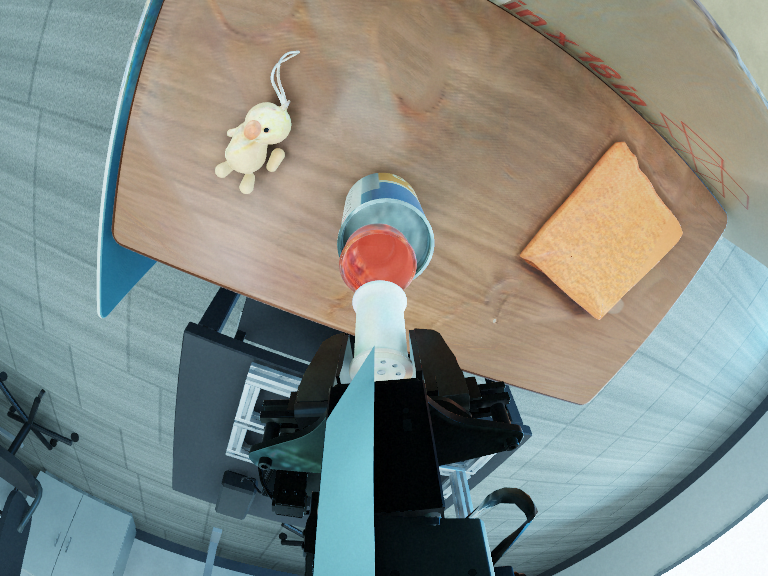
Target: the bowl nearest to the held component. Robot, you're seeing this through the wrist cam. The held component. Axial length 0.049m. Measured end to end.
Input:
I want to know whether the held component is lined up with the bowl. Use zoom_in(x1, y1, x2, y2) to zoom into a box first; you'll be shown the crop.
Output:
zoom_in(270, 180, 490, 400)
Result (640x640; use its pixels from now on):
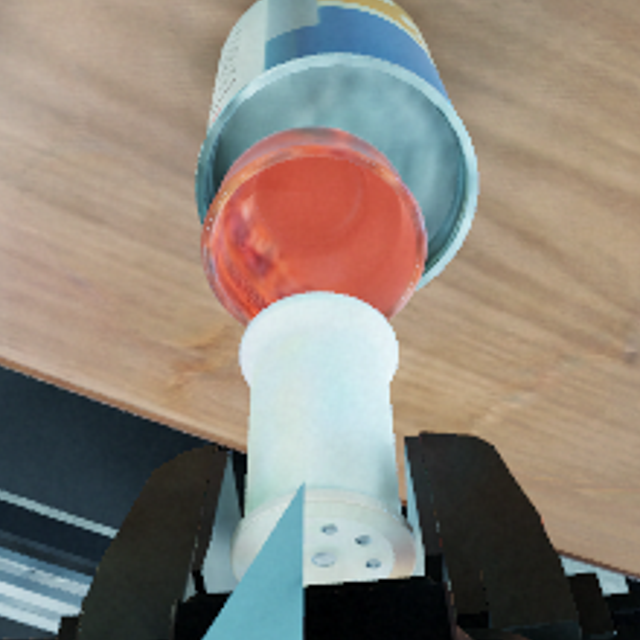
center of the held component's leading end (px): [318, 353]
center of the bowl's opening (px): [314, 252]
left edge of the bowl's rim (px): [211, 258]
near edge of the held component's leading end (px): [314, 291]
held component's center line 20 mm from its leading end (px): [320, 429]
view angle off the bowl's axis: 27°
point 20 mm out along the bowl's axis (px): [317, 300]
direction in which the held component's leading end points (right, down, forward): [-0.02, -0.63, 0.78]
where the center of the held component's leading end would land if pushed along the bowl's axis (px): [314, 276]
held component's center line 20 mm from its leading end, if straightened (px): [322, 416]
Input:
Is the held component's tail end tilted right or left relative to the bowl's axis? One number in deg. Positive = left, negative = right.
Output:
+1
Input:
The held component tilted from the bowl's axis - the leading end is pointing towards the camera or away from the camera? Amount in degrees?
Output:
8° towards
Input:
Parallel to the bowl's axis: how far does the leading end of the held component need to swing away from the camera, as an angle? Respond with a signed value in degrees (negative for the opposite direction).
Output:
+8
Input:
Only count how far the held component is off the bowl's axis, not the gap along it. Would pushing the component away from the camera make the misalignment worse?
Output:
Yes
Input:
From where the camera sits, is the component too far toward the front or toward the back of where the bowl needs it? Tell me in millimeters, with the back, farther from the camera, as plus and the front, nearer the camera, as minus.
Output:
+6 mm
